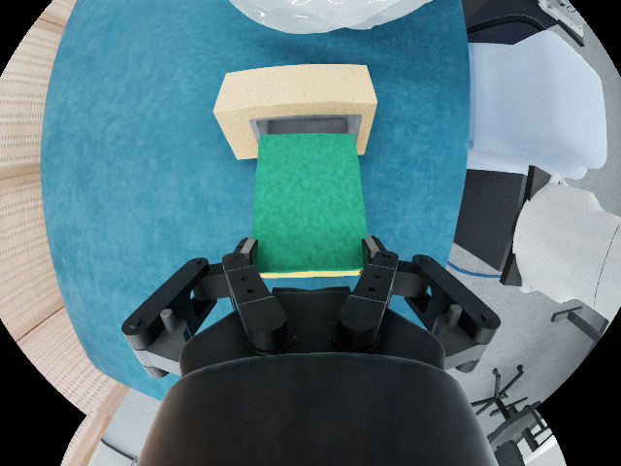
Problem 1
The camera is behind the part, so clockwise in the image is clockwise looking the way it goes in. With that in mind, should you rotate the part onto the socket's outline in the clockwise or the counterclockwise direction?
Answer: Rotate it in the counterclockwise direction.
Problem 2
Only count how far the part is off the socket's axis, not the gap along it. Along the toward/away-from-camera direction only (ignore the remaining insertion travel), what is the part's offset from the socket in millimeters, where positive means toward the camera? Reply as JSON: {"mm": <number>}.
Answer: {"mm": -7.4}
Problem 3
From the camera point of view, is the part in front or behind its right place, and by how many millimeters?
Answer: Behind, 7.4 mm
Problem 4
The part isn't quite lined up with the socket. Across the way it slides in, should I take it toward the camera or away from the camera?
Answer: toward
